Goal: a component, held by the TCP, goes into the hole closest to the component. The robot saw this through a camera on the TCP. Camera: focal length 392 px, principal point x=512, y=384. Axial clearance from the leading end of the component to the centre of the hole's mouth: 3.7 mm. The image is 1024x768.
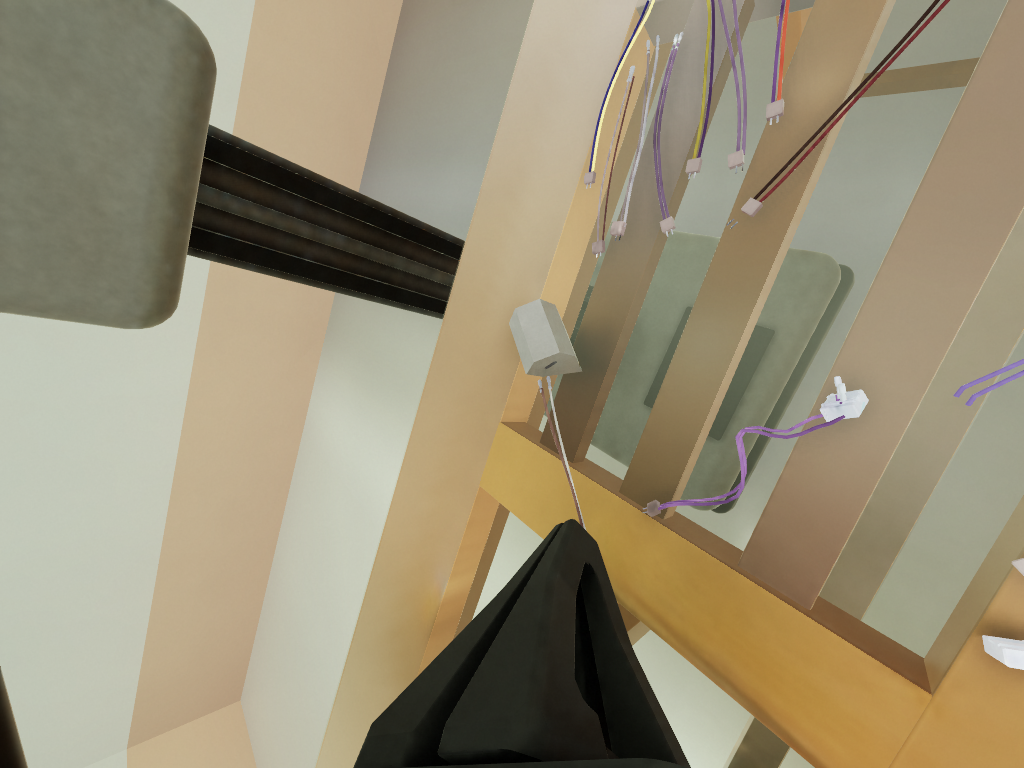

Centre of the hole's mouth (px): x=550, y=365
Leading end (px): x=543, y=378
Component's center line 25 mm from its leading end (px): x=553, y=421
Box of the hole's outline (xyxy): [543, 361, 557, 369]
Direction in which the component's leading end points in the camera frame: [-0.13, -0.76, 0.63]
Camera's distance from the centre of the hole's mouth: 18.6 cm
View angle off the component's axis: 51°
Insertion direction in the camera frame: [-0.28, -0.89, 0.36]
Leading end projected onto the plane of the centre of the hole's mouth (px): x=541, y=371
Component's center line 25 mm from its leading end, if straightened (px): x=560, y=426
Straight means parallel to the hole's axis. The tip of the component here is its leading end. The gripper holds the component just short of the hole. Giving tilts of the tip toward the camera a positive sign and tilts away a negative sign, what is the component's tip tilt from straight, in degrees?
-19°
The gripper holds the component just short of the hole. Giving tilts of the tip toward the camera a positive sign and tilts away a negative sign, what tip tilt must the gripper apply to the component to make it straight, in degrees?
+19°
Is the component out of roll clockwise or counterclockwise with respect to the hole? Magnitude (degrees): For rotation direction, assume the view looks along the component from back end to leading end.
Can't tell exactly from this view: somewhere between 28° clockwise and 8° counterclockwise. I'd look again from closer, or from another side.
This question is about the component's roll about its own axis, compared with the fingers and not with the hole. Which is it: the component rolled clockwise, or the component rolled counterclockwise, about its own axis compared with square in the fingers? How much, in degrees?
Unclear from this view: somewhere between 34° clockwise and 1° counterclockwise. A closer look or another angle would help.
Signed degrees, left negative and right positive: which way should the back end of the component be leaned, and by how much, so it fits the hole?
+4°
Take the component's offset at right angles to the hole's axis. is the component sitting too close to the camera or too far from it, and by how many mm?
too far from the camera, 3.3 mm
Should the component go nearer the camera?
Yes
